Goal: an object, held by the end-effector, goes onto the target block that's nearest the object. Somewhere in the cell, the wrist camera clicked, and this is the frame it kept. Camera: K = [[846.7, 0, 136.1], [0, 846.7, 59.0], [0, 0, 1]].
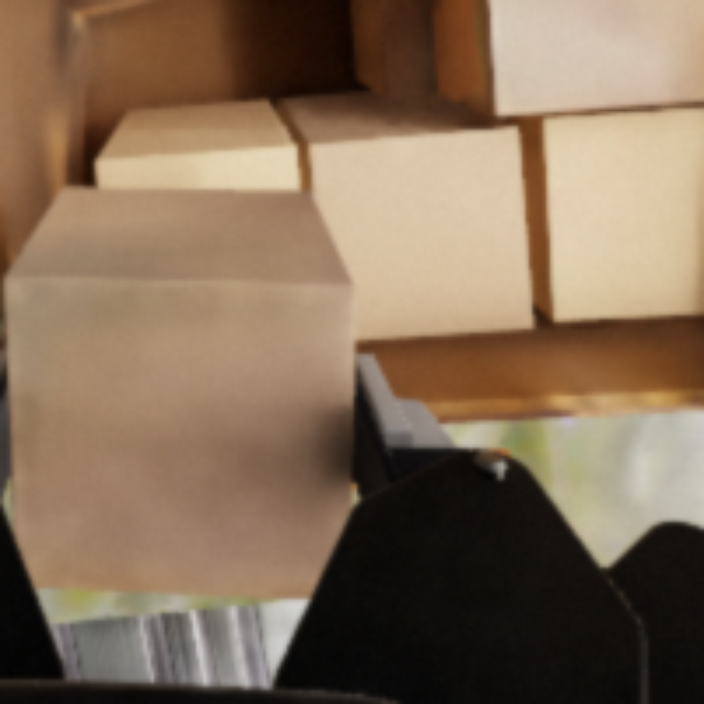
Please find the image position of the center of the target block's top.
(202, 253)
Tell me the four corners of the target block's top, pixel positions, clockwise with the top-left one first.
(94, 159), (298, 146), (311, 347), (109, 355)
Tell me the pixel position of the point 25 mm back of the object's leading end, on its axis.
(187, 356)
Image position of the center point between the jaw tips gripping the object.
(180, 389)
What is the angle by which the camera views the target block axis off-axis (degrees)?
17°
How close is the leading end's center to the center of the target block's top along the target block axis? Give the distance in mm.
Can't tell exactly at this size: about 23 to 49 mm. A closer look would help.
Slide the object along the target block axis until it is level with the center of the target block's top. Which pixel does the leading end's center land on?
(190, 255)
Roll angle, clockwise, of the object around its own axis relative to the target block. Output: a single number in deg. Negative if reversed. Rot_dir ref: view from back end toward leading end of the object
4
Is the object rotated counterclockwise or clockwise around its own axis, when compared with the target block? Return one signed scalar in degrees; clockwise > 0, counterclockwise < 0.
4
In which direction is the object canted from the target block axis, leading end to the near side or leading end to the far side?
Near side
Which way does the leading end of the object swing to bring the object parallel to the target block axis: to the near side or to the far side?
Far side
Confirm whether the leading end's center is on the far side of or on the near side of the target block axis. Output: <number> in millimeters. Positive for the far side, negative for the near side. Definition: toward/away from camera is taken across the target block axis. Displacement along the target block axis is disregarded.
1
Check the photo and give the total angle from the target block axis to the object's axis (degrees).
4°
